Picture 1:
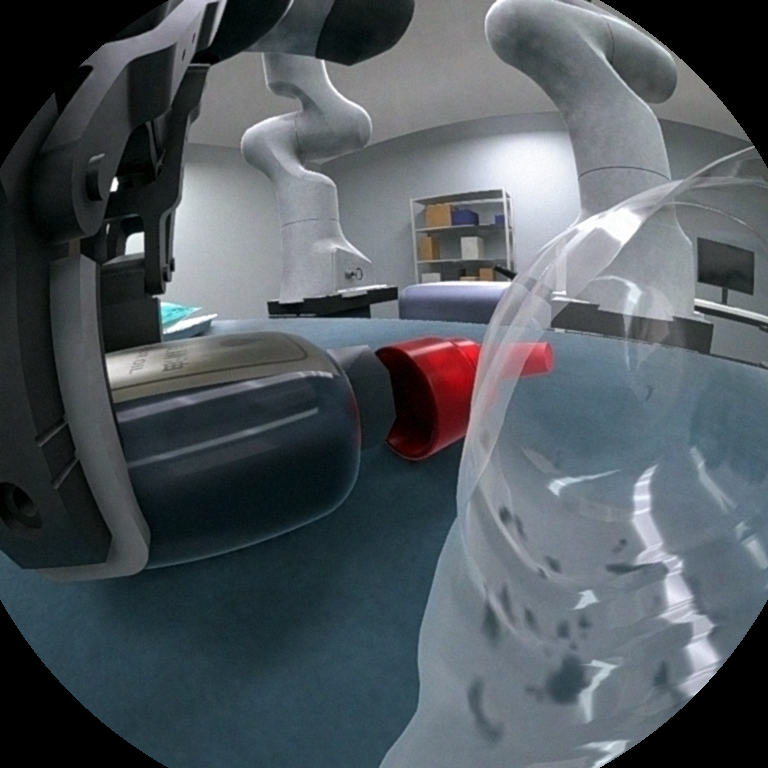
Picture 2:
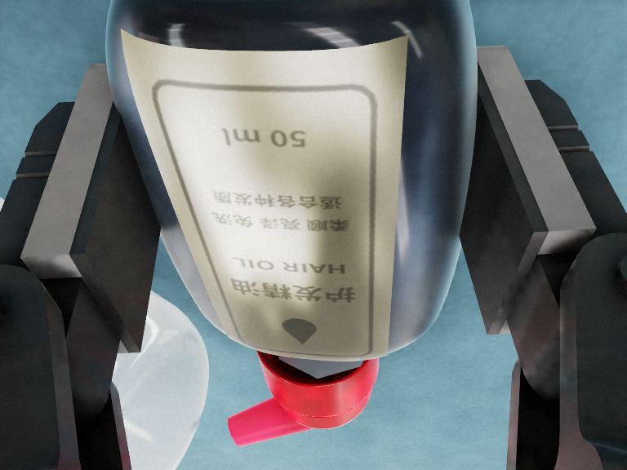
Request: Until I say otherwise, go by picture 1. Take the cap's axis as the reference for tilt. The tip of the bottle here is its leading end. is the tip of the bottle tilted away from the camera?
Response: yes
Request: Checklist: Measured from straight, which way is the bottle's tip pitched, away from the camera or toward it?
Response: The tip is pitched 2° away from the camera.
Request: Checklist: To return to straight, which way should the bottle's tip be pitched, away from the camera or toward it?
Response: The tip should be pitched 2° toward the camera.
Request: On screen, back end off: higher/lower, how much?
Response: Higher, 5°
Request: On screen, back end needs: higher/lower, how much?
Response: Lower, 5°
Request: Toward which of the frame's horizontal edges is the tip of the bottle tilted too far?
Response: Toward the bottom edge
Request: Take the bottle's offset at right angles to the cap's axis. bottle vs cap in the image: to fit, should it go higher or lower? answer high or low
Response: low
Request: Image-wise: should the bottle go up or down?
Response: Down
